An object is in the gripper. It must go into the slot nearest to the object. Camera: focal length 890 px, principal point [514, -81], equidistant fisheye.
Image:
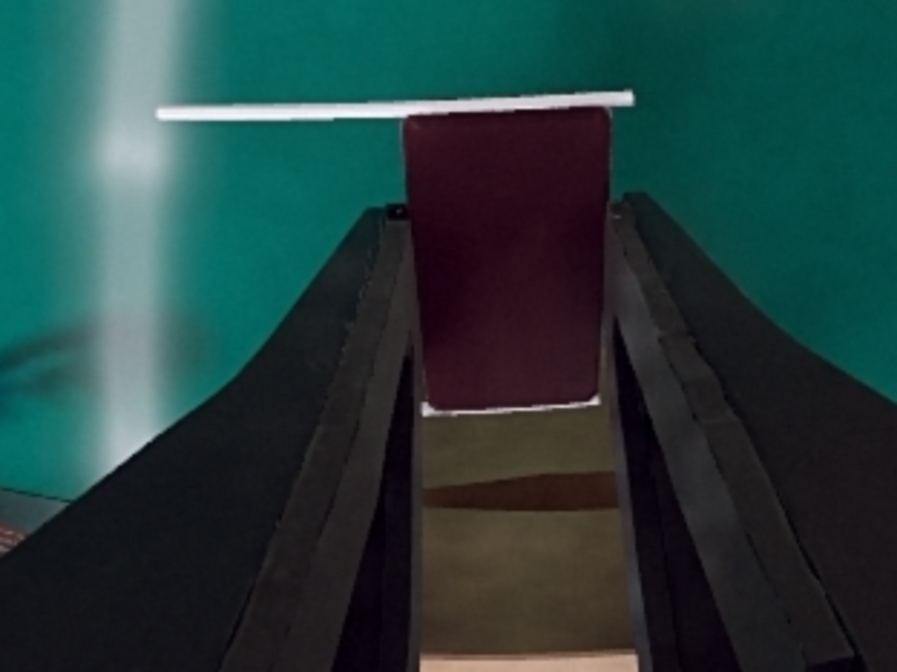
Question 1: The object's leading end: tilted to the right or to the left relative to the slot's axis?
right

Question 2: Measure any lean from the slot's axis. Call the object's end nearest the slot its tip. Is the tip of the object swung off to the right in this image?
Yes.

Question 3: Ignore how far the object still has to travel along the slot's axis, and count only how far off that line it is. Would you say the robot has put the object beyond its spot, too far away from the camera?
No

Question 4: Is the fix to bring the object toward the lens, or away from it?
Away from the lens, 10.9 mm.

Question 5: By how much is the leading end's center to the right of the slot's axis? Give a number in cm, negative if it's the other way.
-1.64

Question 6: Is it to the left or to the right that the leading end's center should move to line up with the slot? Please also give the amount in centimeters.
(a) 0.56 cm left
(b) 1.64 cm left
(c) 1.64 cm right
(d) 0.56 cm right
c
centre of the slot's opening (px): [537, 492]
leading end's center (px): [421, 412]
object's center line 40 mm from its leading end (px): [395, 133]
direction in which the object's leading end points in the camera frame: [0.02, 0.98, 0.20]
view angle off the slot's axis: 41°
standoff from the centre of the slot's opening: 2.75 cm
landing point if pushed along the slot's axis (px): [424, 541]
